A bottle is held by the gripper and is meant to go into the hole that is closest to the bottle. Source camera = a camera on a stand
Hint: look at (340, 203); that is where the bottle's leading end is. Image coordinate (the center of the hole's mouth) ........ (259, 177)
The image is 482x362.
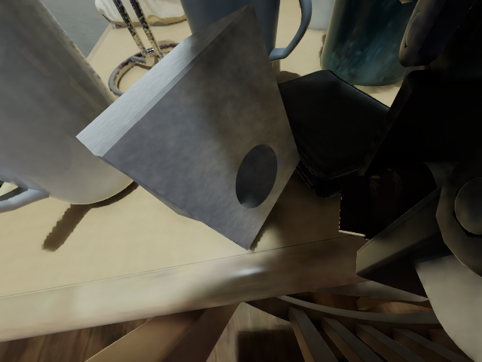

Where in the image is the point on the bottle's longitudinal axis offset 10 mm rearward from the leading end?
(380, 207)
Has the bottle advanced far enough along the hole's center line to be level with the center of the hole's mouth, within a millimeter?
No
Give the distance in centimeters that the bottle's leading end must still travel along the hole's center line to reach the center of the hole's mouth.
3.3 cm
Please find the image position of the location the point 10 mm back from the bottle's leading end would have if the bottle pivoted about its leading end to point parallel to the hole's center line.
(379, 216)
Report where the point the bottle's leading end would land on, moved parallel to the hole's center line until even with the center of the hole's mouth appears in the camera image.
(259, 178)
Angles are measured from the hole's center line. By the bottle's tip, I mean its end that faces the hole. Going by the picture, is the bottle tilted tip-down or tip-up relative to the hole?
tip-down
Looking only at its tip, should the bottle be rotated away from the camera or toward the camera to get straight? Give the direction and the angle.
Away from the camera, 10°
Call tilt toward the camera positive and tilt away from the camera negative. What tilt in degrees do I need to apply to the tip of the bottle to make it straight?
-10°
